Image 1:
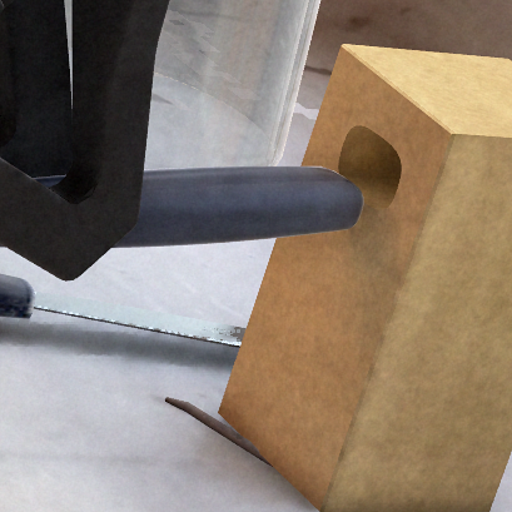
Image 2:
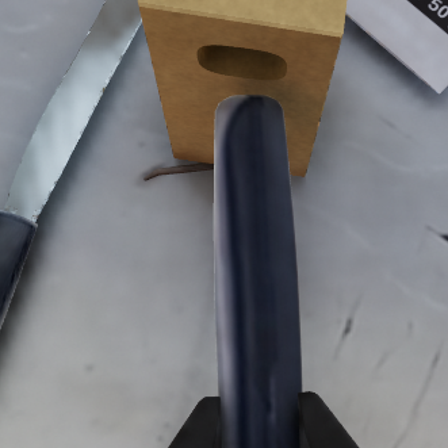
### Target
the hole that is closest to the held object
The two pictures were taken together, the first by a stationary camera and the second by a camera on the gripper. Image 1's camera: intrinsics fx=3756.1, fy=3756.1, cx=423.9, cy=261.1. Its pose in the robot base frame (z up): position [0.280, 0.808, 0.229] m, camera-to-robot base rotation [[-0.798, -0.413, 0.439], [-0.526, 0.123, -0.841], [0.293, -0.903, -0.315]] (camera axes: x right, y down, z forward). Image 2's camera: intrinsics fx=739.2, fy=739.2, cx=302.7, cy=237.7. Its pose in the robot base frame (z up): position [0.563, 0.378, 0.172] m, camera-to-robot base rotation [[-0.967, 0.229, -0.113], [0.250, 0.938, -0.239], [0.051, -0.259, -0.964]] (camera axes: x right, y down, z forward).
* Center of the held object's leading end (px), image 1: (345, 197)
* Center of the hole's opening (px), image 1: (369, 167)
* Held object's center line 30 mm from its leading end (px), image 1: (207, 205)
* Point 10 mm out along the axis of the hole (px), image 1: (318, 164)
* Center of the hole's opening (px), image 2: (242, 63)
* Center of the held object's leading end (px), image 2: (248, 97)
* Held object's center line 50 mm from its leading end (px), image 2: (259, 378)
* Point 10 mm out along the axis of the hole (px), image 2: (233, 115)
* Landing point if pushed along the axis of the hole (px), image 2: (251, 76)
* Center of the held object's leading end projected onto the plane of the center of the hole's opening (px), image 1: (367, 198)

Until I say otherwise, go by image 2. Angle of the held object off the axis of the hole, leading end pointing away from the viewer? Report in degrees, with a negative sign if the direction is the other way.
0

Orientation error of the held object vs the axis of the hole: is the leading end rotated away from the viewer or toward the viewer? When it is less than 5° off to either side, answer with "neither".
neither

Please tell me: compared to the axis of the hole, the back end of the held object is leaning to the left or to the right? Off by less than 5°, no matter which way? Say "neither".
Right

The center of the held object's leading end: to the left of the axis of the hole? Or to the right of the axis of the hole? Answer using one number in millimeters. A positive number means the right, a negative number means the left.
2.1

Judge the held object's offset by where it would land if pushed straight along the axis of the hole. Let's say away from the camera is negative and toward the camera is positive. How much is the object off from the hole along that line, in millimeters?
-4.4 mm

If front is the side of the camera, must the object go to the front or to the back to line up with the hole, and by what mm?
To the front, 4.4 mm.
